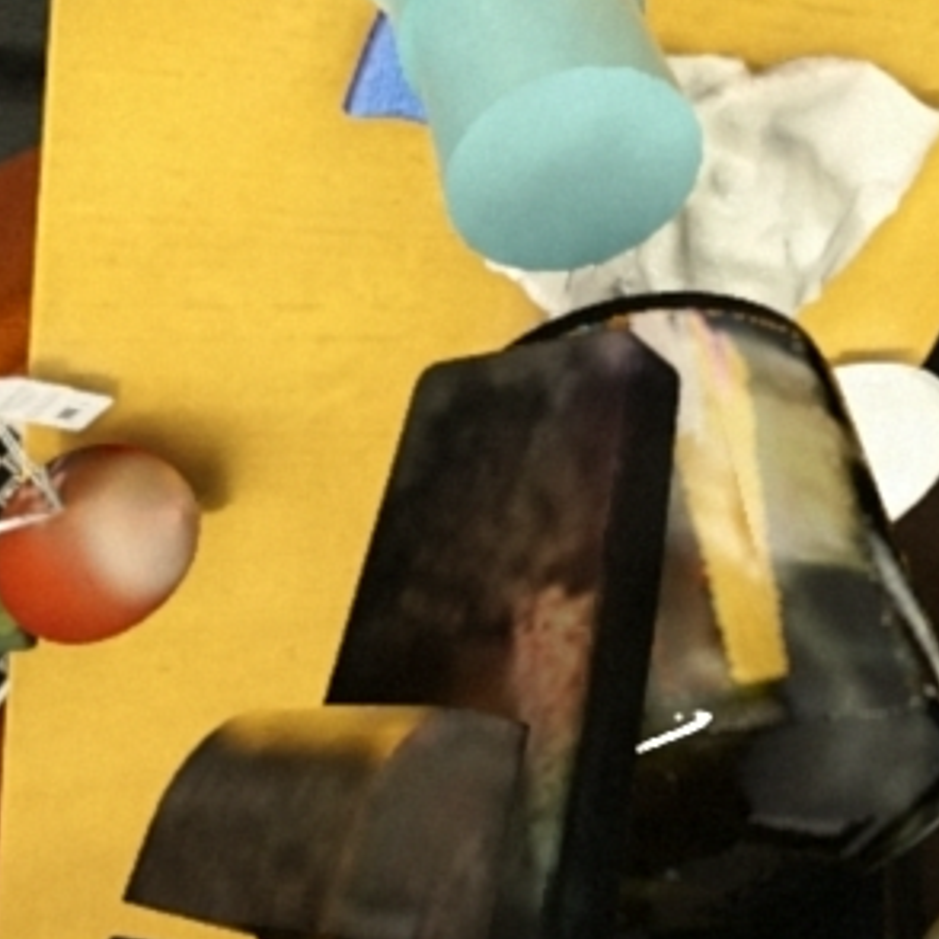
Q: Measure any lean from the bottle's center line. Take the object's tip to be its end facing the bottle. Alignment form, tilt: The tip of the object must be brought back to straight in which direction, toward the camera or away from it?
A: The tip must be brought back 2.1° away from the camera.

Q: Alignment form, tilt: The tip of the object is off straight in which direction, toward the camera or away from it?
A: The tip is off straight by 2.1° toward the camera.

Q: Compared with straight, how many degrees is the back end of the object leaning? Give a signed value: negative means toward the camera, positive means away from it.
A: +2.1°

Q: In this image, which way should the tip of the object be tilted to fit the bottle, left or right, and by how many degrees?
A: Left, 7.4 degrees

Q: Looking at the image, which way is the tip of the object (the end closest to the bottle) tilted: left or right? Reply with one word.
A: right

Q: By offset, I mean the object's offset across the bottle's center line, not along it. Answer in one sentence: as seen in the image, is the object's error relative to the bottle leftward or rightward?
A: Its error is leftward.

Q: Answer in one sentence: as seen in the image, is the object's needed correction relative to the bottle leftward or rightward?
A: Its needed correction is rightward.
